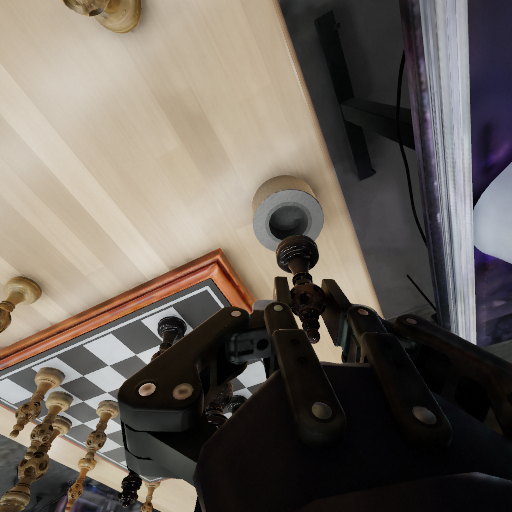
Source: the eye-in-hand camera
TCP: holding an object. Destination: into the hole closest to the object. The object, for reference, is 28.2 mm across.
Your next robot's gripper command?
Swing the object's back end 3° right and 9° toward the camera, pivoting on its leading end. Shift the object 2 mm toward the camera. Then slide it straight in.
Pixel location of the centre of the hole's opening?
[288, 223]
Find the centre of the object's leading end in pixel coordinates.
[296, 250]
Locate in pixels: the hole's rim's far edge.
[293, 240]
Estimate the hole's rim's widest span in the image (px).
40
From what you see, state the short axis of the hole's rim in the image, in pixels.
35
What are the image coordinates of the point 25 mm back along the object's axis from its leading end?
[301, 277]
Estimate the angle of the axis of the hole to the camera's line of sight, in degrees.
27
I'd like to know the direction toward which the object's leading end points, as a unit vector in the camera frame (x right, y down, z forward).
[-0.03, -0.67, 0.74]
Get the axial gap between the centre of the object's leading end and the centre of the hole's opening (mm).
36
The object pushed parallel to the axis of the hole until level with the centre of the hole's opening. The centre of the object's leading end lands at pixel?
[288, 226]
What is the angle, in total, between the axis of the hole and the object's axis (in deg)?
9
